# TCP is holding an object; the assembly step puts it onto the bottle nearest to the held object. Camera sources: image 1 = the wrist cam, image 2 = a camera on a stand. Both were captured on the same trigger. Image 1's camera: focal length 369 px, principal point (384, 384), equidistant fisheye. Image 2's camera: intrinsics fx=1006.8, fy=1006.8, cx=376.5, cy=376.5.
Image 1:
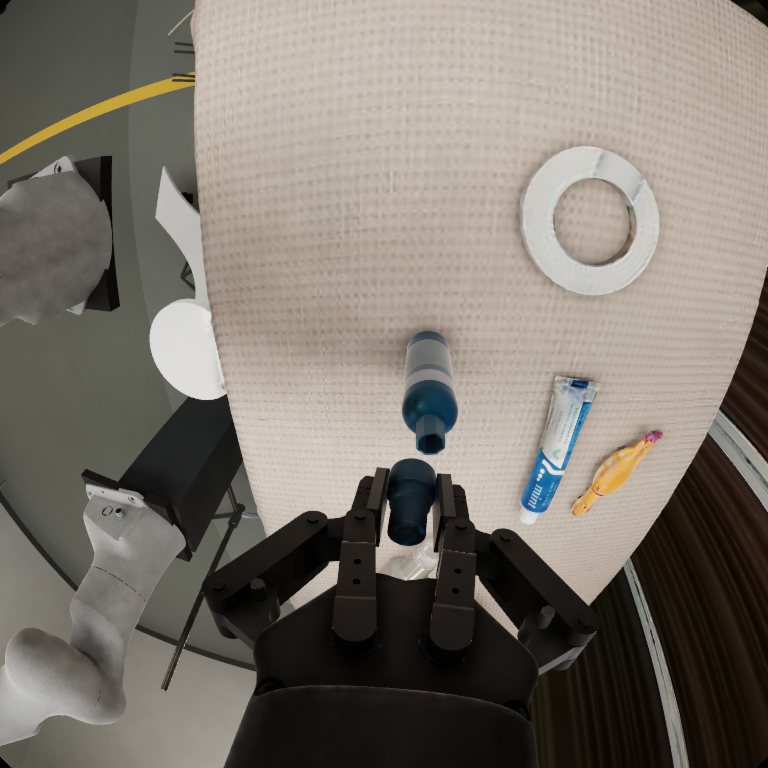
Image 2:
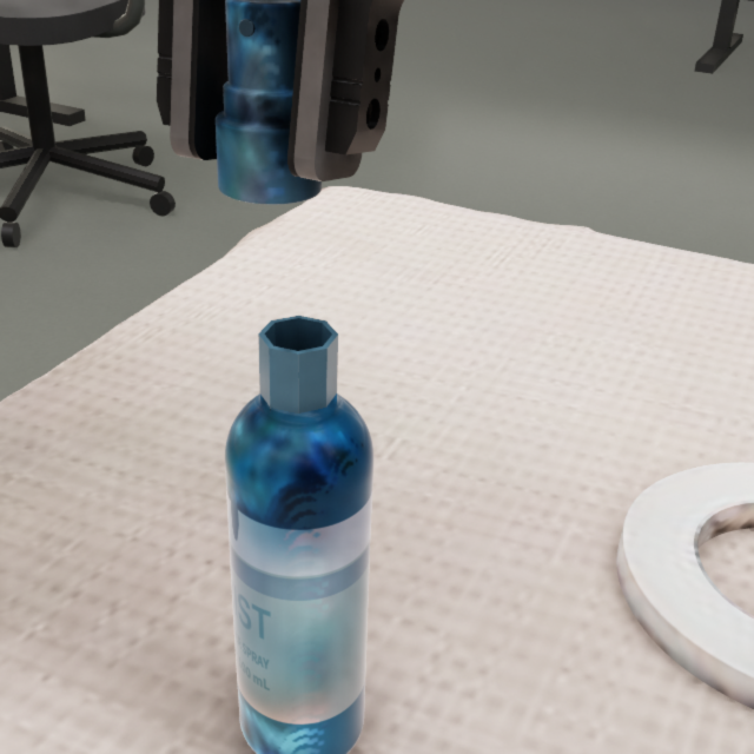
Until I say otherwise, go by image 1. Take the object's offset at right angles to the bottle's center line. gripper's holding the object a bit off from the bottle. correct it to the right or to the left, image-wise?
to the right
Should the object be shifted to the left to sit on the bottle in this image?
No
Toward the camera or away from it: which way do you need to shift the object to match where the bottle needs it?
Away
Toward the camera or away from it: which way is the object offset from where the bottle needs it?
Toward
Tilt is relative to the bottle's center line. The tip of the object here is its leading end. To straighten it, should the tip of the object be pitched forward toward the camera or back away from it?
The tip should be pitched forward toward the camera.
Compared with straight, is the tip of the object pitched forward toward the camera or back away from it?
The tip is pitched back away from the camera.
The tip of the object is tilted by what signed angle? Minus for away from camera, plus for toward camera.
-3°
